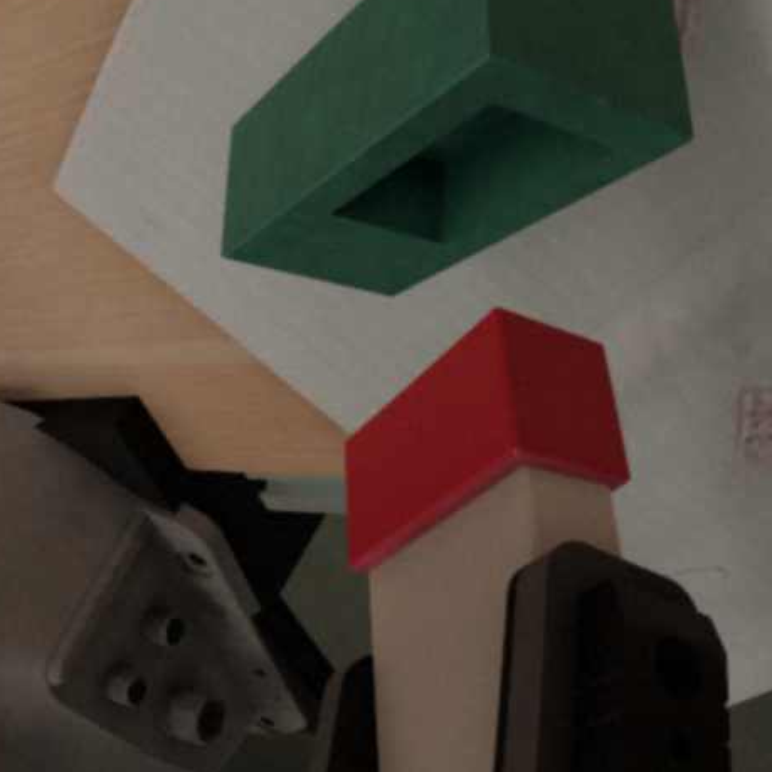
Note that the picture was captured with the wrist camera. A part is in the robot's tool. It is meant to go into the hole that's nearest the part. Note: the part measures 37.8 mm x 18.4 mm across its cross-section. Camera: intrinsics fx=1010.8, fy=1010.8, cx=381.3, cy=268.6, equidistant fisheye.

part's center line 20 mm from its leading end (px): x=481, y=525
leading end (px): x=467, y=395
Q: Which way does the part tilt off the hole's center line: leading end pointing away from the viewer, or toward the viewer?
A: away
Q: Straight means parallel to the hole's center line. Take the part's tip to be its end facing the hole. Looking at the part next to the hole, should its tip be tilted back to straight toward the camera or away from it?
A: Its tip should be tilted back toward the camera.
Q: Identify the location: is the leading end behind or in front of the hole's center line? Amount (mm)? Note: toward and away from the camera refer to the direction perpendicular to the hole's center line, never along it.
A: behind, 0.5 mm
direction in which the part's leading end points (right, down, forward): [-0.05, -0.77, 0.63]
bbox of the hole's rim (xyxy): [330, 102, 617, 244]
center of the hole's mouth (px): x=465, y=183
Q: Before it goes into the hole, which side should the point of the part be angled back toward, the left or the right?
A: It should be angled back toward the right.
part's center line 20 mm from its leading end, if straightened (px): x=468, y=538
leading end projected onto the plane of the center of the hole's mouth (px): x=463, y=184
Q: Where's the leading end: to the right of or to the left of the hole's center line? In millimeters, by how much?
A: left, 0.2 mm
